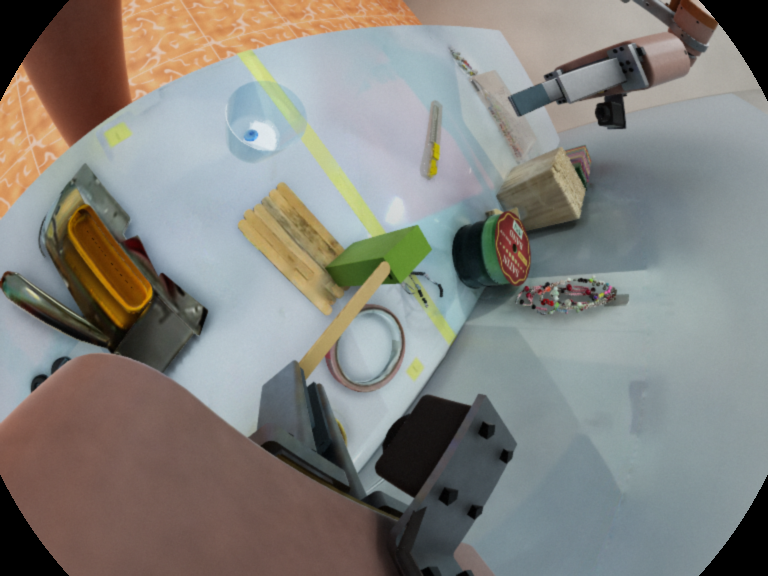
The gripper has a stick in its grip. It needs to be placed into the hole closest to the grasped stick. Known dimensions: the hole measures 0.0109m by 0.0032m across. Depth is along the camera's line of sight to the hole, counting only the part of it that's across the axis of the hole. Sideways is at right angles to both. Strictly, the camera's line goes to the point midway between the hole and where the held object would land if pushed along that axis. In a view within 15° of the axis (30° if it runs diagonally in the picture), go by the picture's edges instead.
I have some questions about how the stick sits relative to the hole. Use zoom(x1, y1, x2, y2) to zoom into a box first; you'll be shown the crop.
zoom(340, 220, 440, 320)
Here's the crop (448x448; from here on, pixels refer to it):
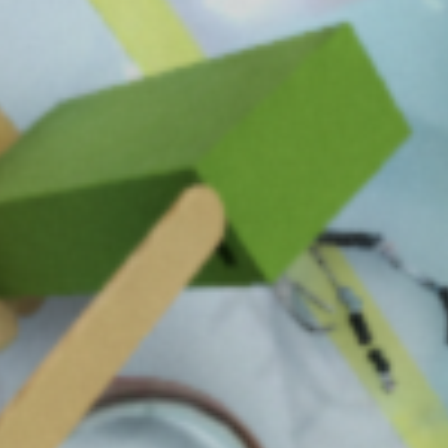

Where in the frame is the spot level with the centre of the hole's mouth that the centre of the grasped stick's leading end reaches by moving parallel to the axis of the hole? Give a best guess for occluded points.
(218, 197)

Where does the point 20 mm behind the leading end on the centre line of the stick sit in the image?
(140, 293)

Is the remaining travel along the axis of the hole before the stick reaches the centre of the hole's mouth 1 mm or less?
yes

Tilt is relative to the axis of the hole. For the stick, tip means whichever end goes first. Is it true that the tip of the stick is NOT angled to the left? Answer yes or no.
no

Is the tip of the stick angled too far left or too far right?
Too far left

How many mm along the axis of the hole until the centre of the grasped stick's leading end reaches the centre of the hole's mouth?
0.7 mm

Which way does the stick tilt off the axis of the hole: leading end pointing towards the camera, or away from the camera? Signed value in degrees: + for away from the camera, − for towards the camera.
5

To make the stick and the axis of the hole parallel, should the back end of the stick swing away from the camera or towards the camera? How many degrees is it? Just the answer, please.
5° away

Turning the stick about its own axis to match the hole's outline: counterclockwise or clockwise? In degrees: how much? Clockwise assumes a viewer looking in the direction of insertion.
Hard to tell from this view: somewhere between 11° clockwise and 20° counterclockwise. A closer look or another angle would help.

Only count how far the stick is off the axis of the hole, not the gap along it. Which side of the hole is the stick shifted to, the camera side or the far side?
The camera side, 8.8 mm.

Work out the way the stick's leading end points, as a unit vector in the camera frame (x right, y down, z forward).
[0.51, -0.67, 0.54]

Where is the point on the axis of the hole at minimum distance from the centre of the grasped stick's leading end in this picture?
(212, 241)

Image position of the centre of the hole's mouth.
(215, 238)

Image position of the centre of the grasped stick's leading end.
(216, 200)

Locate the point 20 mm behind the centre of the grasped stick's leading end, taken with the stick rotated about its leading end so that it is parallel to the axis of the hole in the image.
(126, 289)

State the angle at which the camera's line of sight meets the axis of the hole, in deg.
60

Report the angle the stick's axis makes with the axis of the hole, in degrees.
7
